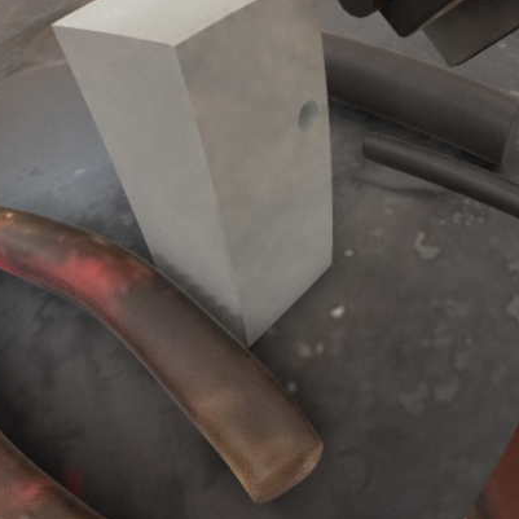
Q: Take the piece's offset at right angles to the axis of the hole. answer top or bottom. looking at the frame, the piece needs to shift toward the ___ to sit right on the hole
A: top
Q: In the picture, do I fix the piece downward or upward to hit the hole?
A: Fix it upward in the picture.
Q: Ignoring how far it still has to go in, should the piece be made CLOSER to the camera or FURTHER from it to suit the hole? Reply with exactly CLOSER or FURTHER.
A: CLOSER
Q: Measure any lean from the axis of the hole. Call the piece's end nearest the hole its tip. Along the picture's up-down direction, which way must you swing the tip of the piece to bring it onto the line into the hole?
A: Upward
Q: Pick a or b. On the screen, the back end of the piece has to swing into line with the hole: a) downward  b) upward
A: a
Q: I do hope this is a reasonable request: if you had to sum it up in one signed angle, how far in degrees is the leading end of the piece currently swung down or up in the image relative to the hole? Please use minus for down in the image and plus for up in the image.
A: -4.7°
